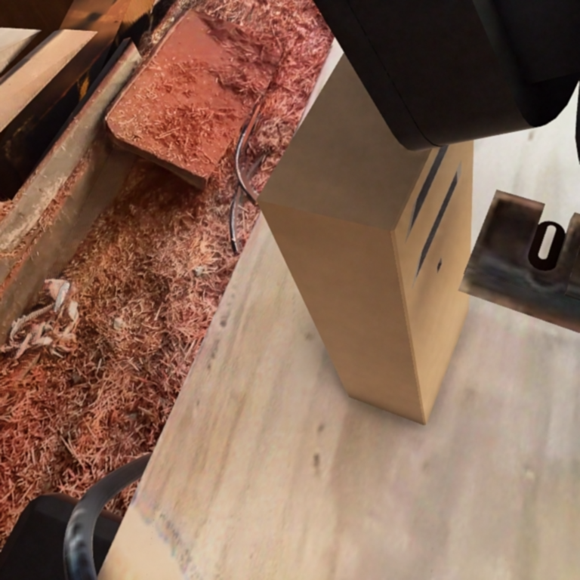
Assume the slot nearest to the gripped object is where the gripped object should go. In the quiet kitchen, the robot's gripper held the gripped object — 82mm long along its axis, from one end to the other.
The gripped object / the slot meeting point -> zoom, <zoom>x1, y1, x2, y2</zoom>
<zoom>320, 90, 550, 320</zoom>
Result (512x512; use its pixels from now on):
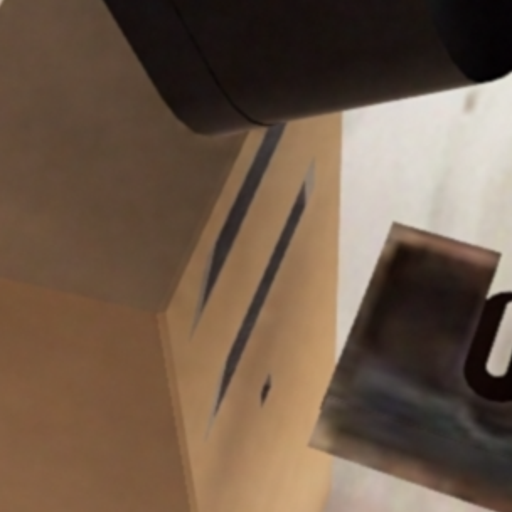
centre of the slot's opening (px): (260, 295)
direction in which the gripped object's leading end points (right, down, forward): [-0.90, -0.35, 0.27]
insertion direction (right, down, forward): [-0.87, -0.26, 0.42]
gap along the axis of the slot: 8.8 mm
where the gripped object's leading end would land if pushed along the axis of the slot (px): (262, 310)
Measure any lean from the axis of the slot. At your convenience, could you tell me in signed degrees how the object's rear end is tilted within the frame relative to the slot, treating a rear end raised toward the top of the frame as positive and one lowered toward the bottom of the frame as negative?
-6°
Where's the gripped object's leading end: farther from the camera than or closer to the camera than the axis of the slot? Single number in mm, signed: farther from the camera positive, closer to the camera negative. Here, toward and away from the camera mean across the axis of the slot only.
2.6
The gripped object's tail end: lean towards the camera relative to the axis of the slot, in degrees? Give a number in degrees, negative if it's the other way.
-8
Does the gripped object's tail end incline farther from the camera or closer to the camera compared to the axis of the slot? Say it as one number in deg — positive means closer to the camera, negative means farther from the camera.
-8
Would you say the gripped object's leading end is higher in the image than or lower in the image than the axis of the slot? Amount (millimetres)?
lower, 1.4 mm
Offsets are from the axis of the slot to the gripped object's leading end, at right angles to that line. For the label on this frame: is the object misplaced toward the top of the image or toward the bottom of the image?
Bottom
